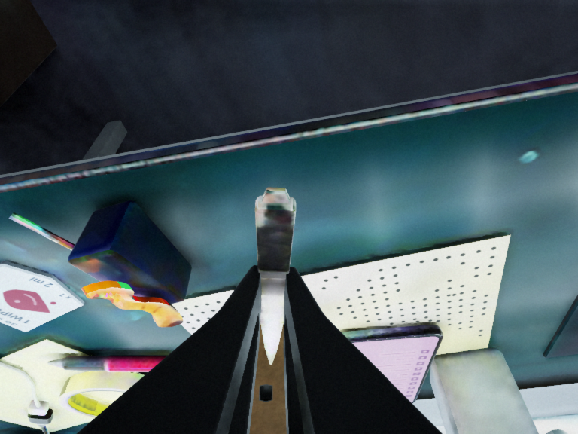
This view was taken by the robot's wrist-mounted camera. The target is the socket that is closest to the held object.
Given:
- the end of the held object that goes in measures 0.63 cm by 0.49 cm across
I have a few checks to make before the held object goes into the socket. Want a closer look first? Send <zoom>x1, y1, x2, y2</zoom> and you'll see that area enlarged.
<zoom>220, 310, 330, 420</zoom>
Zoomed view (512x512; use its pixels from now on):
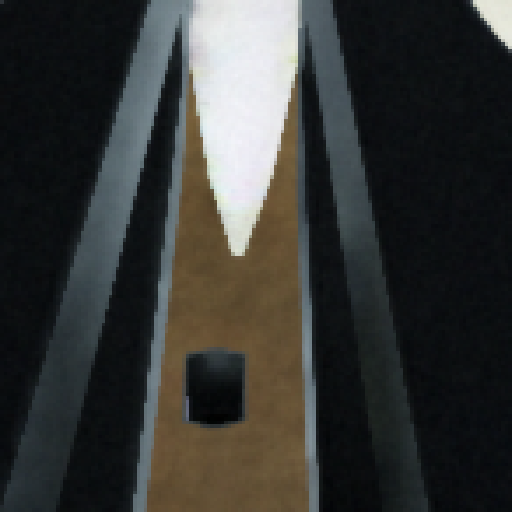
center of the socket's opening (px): (215, 387)
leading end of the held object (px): (239, 226)
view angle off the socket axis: 19 deg
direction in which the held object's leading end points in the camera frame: [-0.05, 0.59, 0.81]
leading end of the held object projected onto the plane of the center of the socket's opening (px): (237, 269)
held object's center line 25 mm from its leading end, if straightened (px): (243, 125)
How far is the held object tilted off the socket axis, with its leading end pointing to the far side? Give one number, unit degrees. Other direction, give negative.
+9
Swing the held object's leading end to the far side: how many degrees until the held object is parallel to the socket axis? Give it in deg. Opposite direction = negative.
-9
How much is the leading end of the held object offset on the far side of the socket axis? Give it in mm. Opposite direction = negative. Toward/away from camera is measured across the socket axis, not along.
+14
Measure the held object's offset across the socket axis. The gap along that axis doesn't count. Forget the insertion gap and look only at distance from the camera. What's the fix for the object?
Move it toward the camera.
